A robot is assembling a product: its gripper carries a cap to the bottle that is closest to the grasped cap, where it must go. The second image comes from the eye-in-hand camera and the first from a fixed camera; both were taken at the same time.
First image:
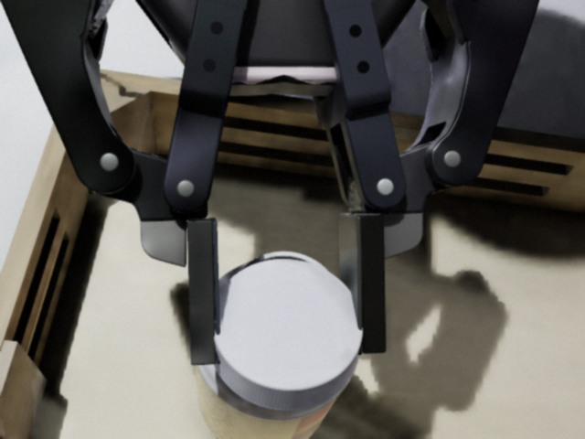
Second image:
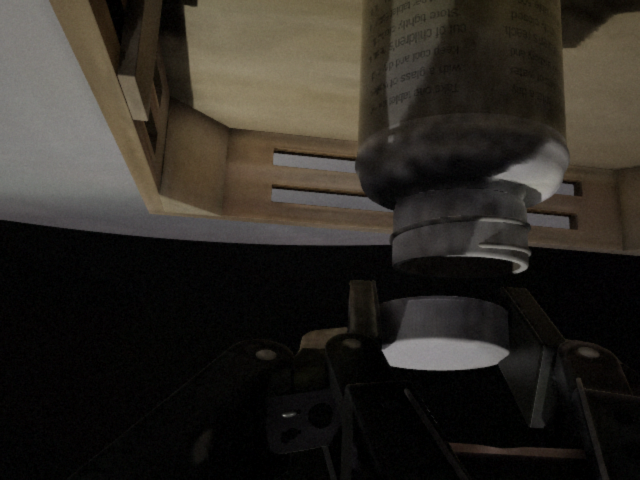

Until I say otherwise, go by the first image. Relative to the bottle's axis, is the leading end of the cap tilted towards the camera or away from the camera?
Towards
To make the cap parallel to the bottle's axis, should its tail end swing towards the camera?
Yes
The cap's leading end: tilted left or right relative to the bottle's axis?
Right
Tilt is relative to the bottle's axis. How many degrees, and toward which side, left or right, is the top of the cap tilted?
4 degrees, left
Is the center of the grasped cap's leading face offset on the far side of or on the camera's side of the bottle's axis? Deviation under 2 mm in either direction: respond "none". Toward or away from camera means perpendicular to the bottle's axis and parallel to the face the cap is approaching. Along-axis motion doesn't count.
Camera's side
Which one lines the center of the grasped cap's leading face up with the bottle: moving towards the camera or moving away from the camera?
Away
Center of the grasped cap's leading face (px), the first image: (284, 341)
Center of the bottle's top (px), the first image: (286, 302)
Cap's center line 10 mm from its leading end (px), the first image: (287, 321)
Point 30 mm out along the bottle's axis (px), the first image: (298, 257)
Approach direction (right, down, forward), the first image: [-0.11, 0.50, 0.86]
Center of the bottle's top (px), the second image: (458, 268)
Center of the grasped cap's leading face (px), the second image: (435, 317)
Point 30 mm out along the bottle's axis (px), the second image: (459, 385)
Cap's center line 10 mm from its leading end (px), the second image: (436, 351)
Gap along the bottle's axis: 11.6 mm
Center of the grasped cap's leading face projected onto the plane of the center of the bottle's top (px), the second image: (435, 277)
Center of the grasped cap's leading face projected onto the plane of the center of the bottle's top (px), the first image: (280, 355)
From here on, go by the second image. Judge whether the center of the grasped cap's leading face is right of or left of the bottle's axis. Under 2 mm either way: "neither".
Left
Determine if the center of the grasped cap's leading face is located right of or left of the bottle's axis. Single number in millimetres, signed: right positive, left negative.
-6.2
